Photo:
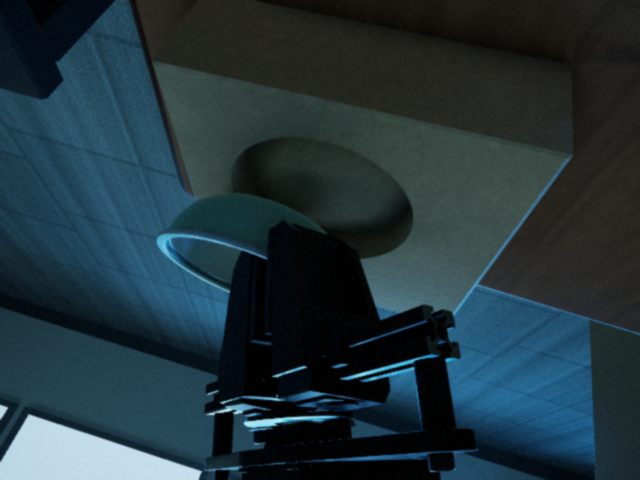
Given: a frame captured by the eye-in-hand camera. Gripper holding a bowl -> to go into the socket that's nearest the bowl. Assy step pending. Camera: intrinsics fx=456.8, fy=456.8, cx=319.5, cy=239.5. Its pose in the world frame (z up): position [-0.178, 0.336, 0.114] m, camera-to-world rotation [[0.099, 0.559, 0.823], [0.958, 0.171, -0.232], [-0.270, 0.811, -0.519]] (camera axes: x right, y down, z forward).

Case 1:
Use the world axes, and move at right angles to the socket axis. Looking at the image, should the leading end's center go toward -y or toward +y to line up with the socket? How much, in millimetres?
+y, 17.2 mm
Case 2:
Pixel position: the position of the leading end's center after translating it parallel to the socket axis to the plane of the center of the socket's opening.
[278, 212]
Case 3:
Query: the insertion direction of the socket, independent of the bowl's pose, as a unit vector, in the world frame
[0.00, 0.00, -1.00]
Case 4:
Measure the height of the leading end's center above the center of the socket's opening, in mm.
5.4 mm
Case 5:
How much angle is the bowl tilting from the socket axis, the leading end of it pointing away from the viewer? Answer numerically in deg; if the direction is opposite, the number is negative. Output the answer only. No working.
-10.3
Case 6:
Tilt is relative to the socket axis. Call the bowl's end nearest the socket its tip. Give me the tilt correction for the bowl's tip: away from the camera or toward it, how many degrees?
Away from the camera, 10.3°
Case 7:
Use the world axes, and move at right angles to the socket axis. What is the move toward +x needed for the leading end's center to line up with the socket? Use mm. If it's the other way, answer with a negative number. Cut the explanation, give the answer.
-7.4
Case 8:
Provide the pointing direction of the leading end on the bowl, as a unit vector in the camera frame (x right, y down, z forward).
[0.32, -0.88, 0.36]
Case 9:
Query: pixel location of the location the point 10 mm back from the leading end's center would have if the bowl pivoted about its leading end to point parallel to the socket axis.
[265, 244]
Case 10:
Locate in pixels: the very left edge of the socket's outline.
[231, 173]
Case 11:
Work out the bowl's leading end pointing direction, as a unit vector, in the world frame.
[-0.17, 0.07, -0.98]
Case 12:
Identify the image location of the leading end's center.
[274, 223]
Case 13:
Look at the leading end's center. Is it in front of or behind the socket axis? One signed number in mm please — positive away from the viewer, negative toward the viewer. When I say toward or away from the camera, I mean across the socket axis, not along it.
12.9
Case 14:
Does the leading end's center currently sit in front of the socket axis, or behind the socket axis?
behind
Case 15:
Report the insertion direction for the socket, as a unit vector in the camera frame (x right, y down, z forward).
[0.27, -0.81, 0.52]
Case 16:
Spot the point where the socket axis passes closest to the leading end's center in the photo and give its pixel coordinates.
[315, 219]
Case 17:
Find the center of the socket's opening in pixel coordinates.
[319, 207]
